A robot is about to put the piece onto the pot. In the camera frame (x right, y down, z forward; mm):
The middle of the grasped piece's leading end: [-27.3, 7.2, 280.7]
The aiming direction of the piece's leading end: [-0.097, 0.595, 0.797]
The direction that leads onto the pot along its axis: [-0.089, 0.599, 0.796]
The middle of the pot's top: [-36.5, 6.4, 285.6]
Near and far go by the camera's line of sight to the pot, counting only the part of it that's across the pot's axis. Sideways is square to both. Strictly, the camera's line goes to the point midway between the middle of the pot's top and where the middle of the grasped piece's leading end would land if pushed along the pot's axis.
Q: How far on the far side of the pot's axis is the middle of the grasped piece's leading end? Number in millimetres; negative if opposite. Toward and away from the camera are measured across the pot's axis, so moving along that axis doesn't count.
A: -4
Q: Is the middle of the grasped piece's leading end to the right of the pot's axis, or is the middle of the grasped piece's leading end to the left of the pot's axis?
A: Right
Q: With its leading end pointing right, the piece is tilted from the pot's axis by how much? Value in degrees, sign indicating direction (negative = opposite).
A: -0.5
